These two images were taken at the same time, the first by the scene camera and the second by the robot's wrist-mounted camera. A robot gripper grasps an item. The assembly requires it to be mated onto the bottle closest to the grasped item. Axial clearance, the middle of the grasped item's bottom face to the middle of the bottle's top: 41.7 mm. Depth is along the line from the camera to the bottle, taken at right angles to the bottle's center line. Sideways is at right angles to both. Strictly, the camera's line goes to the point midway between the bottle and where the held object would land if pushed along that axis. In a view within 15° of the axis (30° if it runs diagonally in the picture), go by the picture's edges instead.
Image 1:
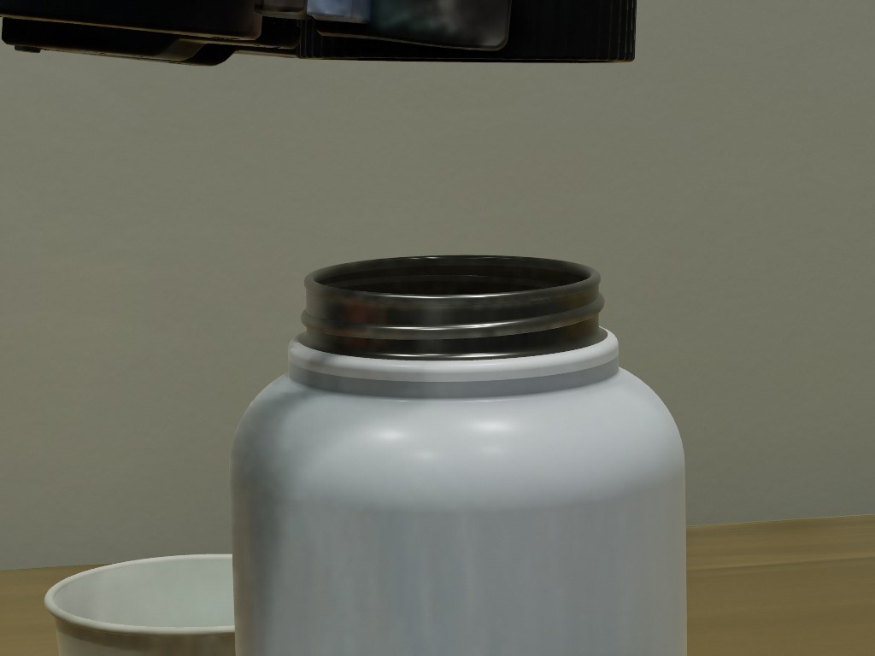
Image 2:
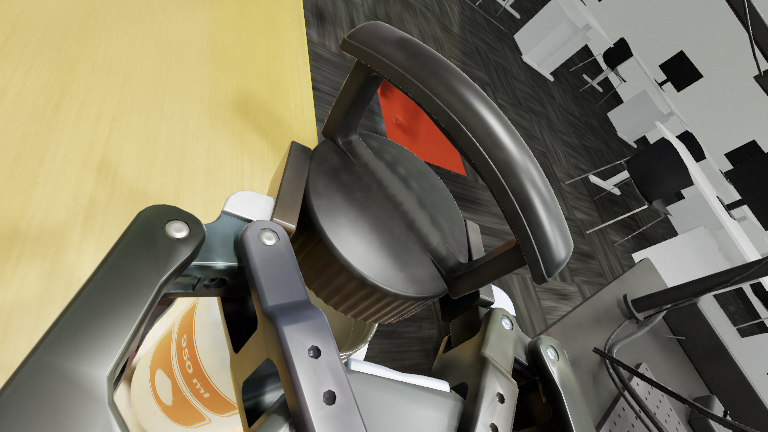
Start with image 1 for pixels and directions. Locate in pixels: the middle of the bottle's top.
(452, 274)
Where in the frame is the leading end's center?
(465, 60)
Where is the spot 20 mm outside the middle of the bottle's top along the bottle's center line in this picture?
(451, 174)
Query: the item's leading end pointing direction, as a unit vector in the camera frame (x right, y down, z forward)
[-0.01, 1.00, 0.07]
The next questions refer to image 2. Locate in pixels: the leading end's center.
(363, 237)
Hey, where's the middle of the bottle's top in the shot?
(332, 290)
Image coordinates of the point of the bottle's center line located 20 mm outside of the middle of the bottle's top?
(356, 274)
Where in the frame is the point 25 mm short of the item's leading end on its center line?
(400, 202)
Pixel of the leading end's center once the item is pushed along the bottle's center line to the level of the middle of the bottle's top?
(310, 276)
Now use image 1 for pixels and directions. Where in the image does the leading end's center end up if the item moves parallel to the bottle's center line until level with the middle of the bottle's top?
(467, 265)
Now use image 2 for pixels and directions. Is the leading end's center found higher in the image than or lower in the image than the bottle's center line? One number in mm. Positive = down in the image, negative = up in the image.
-10.7
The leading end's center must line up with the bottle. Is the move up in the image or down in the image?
Down
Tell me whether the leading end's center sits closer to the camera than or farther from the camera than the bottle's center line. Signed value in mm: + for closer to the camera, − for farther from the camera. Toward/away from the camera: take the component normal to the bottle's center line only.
5.6
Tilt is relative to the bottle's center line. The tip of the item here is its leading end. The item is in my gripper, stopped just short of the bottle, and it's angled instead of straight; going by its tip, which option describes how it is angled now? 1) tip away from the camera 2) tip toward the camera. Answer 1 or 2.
1
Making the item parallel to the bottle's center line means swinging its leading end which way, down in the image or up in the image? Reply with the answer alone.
Up
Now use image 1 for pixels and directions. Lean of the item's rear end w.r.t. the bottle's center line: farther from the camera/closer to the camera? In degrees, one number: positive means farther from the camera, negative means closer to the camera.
5
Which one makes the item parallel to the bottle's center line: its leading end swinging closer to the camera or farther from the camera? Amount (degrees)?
5° farther
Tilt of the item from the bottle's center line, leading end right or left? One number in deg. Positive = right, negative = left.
-1
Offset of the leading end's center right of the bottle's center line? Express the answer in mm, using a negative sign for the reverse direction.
3.1
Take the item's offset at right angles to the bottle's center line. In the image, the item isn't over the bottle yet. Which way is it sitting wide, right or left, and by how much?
Right, 3.1 mm
